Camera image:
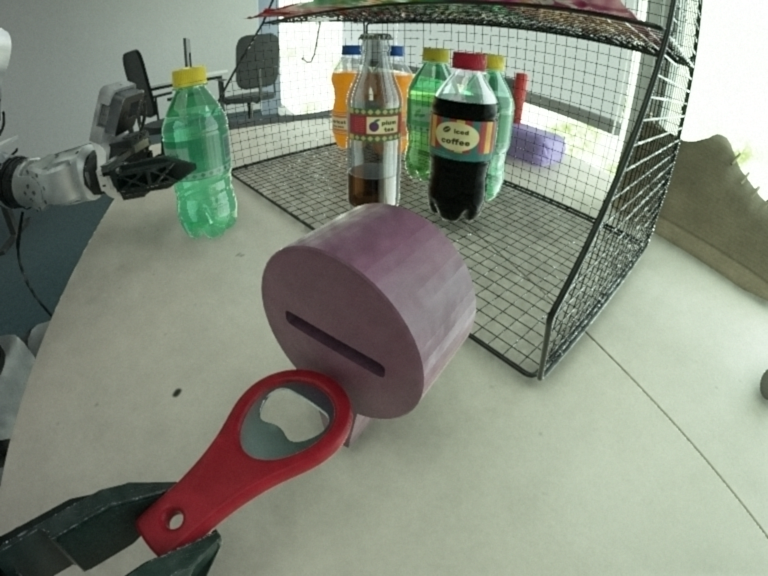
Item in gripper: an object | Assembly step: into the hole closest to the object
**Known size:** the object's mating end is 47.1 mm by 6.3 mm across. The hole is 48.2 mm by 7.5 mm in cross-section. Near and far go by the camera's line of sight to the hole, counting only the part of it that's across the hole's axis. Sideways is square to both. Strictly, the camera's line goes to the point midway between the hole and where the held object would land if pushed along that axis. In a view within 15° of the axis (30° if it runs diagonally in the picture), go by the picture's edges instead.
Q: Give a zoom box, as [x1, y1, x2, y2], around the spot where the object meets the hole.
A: [100, 196, 480, 576]
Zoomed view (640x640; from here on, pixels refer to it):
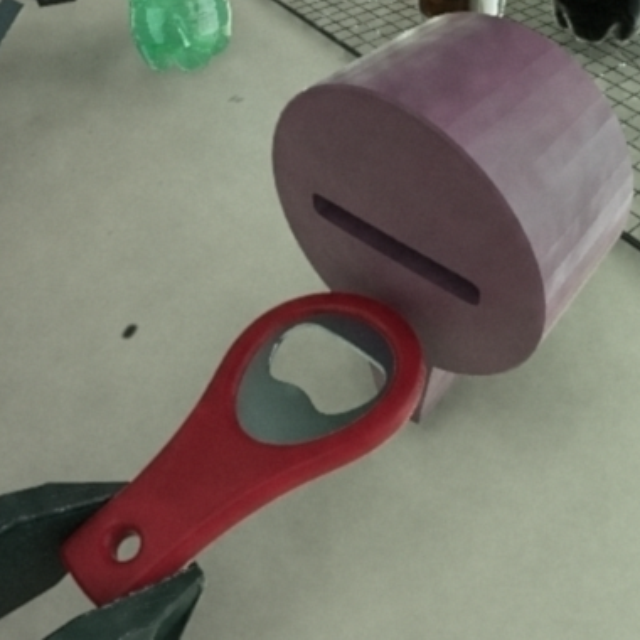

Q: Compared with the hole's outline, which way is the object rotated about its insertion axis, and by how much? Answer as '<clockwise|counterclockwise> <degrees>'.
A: counterclockwise 6

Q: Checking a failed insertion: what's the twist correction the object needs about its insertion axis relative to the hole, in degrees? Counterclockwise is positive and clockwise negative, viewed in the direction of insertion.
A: -6°

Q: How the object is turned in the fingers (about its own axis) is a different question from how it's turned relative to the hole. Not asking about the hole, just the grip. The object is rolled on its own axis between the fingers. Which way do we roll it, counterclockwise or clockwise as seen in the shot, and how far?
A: Clockwise, 6°

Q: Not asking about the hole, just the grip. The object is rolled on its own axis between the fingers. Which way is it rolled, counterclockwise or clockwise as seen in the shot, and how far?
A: Counterclockwise, 6°

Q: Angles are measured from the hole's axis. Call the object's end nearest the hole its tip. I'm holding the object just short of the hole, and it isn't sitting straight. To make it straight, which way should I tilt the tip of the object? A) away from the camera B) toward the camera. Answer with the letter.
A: A

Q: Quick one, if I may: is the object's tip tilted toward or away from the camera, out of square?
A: Toward

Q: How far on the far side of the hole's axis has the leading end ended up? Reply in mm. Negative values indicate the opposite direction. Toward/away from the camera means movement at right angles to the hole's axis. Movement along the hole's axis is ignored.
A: 19.0

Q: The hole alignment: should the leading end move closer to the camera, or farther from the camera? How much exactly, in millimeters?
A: 19.0 mm closer

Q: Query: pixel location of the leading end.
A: [388, 308]

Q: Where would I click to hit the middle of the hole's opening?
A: [389, 246]

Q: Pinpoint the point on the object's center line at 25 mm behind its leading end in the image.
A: [317, 375]

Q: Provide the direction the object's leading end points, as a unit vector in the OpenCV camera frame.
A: [0.57, -0.49, 0.66]

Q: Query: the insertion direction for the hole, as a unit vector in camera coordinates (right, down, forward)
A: [0.55, -0.48, 0.68]

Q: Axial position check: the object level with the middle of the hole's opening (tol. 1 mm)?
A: yes

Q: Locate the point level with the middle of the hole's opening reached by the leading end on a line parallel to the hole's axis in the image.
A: [390, 306]

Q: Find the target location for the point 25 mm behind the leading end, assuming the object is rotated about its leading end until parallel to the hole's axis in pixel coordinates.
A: [318, 374]

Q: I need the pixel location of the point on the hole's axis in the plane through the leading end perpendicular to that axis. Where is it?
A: [387, 248]
